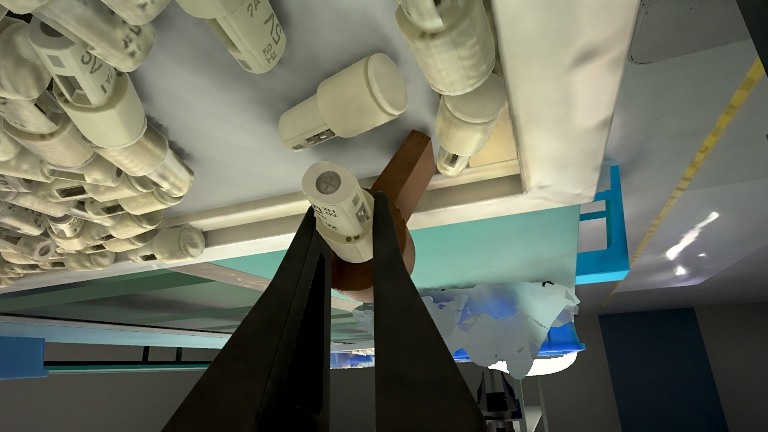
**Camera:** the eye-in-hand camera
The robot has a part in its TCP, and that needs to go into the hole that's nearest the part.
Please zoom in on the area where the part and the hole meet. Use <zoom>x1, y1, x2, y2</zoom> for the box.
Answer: <zoom>270, 150, 450, 330</zoom>
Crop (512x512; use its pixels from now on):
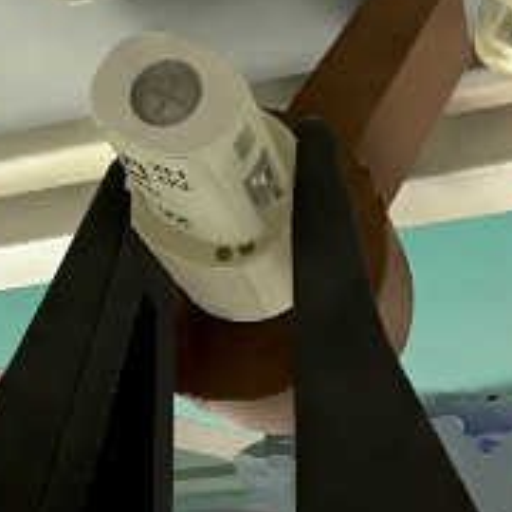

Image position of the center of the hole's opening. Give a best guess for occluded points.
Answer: (235, 247)

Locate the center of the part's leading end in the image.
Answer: (250, 248)

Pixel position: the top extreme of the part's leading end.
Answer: (252, 177)

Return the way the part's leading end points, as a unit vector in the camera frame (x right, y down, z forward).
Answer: [0.11, 0.36, 0.93]

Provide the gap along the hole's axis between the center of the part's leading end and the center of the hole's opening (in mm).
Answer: 10.7 mm

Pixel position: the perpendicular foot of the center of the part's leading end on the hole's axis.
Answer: (215, 223)

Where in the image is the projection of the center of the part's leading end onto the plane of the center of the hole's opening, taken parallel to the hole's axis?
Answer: (269, 271)

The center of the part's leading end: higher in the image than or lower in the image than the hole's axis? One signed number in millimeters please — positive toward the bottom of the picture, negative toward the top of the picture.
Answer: 3.5

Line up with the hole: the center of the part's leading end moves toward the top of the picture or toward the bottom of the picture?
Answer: up

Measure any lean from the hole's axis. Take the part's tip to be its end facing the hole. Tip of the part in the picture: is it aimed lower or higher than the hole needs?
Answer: lower

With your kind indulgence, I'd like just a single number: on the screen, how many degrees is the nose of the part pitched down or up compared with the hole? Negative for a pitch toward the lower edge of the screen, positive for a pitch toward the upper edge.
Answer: -2°
